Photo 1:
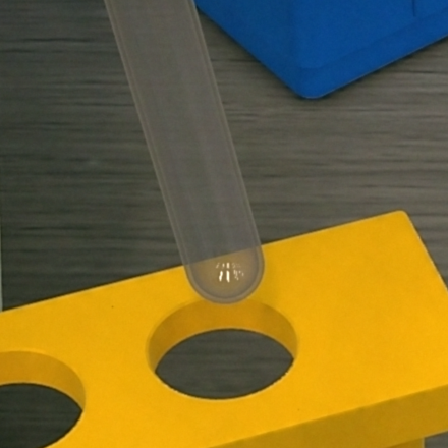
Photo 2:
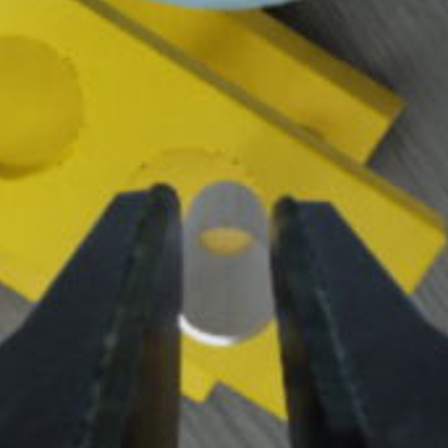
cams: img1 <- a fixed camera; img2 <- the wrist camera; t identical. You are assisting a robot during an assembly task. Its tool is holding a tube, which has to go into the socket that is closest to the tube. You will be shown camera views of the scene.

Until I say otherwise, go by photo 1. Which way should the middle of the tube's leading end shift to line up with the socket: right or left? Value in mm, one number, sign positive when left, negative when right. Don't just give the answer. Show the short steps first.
Leading end at (234, 297), socket at (222, 345)
Gap along the axis ≈ 4.6 mm
Pushed straight in, it lands at (236, 320)
Its miss has a component of 15.5 px right
Scale that way ≈ 6.9 px/mm
Offset = 15.5 / 6.9 = 2.2 mm
Final answer: 2.2
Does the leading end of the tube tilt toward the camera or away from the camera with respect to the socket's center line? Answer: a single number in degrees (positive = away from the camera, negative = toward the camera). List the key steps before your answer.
Leading end at (234, 297)
50 mm back along its center line: (149, 2)
If it were straight, that would be at (211, 25)
The difference has a component of 35.6 px away from the camera
At about 4.5 px/mm, that's 35.6 / 4.5 = 7.9 mm
Its back end leans asin(7.9 / 50) = 9° that way, so its leading end points toward the camera
Final answer: -9
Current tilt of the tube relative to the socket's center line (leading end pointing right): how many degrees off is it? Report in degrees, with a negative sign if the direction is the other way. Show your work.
Leading end at (234, 297)
50 mm back along its center line: (149, 2)
If it were straight, that would be at (211, 25)
The difference has a component of 59.7 px left
At about 7.33 px/mm, that's 59.7 / 7.33 = 8.1 mm
Its back end leans asin(8.1 / 50) = 9° that way, so its leading end points right
Final answer: 9
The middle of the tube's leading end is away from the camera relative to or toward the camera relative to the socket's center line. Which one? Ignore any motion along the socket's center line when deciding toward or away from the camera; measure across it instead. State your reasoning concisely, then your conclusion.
Photo 1: leading end at (234, 297), socket at (222, 345)
Photo 2: leading end at (226, 217), socket at (191, 219)
Let g be the gap along the axis, d the offset away from photo 1's camera, and s the offset to the right in photo 1
s ≈ 2.2 mm
In photo 1 it looks 6.9 mm out along the axis: 0.73 g + 0.68 d = 6.9
In photo 2 it looks -0.8 mm out along the axis: 0.31 g - 0.71 d + 0.63 s = -0.8
Solving: g = 4.7 mm, d = 5.1 mm
Final answer: Away
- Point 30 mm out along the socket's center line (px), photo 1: (208, 188)
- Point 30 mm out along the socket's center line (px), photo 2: (184, 291)
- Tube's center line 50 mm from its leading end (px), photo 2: (225, 254)
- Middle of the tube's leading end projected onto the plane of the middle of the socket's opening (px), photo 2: (226, 207)
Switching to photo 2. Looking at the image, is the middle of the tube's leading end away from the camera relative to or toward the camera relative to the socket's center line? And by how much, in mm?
Toward, 2.2 mm
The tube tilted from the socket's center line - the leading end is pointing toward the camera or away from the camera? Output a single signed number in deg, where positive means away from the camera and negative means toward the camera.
13
